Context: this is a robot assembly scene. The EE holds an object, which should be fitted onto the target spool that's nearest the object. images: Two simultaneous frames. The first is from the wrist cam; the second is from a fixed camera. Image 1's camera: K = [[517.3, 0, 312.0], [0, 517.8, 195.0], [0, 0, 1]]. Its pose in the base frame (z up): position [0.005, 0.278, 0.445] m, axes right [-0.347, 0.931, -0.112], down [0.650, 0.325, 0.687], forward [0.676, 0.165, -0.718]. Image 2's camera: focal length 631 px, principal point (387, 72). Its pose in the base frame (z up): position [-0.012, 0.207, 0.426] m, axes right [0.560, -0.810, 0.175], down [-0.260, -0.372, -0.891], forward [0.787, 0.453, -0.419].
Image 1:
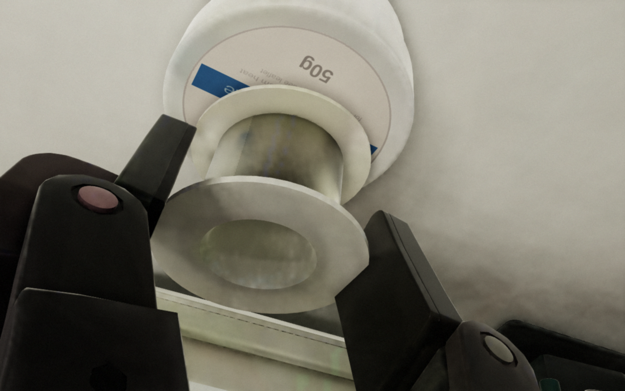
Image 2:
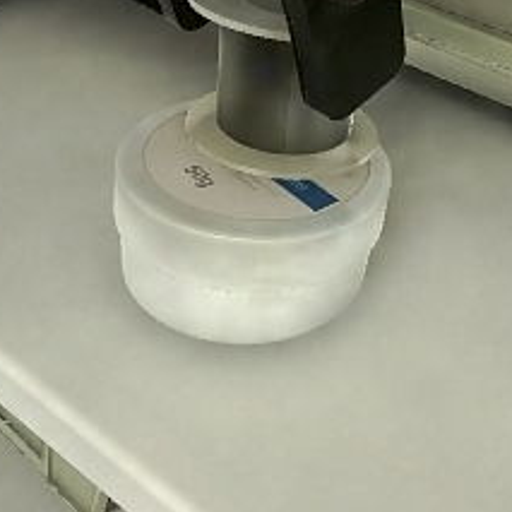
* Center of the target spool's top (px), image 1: (284, 121)
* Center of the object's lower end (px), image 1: (280, 157)
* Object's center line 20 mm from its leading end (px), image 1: (267, 215)
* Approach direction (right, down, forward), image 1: [0.11, -0.69, 0.72]
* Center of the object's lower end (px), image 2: (284, 128)
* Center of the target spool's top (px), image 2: (261, 151)
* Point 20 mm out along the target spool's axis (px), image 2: (270, 72)
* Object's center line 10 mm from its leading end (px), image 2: (288, 90)
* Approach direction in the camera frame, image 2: [-0.17, 0.89, 0.42]
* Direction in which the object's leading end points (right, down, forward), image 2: [-0.17, 0.90, 0.40]
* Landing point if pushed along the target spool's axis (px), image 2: (283, 132)
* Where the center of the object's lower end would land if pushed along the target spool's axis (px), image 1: (281, 153)

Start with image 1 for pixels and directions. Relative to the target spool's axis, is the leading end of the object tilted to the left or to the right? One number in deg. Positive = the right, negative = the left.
-1

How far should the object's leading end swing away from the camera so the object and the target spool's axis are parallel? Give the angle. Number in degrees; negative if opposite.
1

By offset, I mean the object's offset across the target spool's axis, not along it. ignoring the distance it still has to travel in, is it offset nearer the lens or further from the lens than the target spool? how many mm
further from the lens, 10 mm

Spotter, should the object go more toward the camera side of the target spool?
Yes

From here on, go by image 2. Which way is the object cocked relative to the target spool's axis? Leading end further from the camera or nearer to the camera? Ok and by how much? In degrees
Nearer, 1°

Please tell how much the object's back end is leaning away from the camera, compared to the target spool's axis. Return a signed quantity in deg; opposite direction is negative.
1
